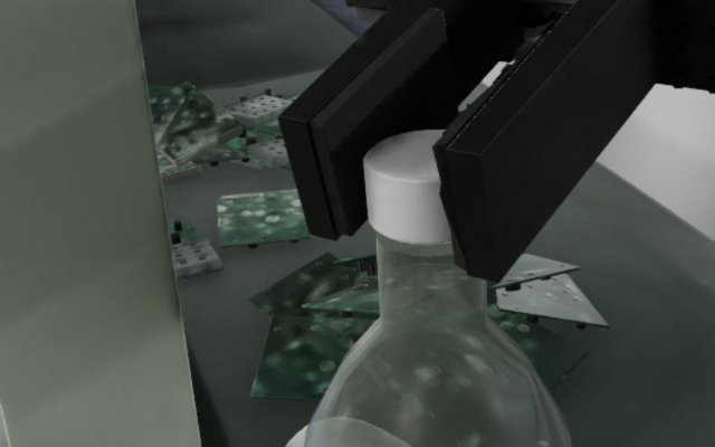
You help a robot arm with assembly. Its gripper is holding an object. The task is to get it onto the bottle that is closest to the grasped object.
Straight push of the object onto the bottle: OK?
Yes. It's lined up and straight, so push it straight on.
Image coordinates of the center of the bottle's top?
[430, 231]
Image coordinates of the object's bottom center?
[431, 217]
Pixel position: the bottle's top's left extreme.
[375, 233]
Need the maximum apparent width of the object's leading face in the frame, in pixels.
127 px
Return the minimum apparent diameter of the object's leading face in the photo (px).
56 px
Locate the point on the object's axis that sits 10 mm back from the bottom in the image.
[428, 171]
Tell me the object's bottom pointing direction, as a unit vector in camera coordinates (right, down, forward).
[0.08, 0.89, 0.44]
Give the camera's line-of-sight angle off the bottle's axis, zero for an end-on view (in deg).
65 degrees
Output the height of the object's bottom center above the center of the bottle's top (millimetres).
3.1 mm
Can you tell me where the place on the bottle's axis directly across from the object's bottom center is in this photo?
[430, 217]
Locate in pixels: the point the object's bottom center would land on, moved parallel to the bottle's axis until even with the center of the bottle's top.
[431, 231]
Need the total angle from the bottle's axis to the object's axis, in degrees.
2 degrees
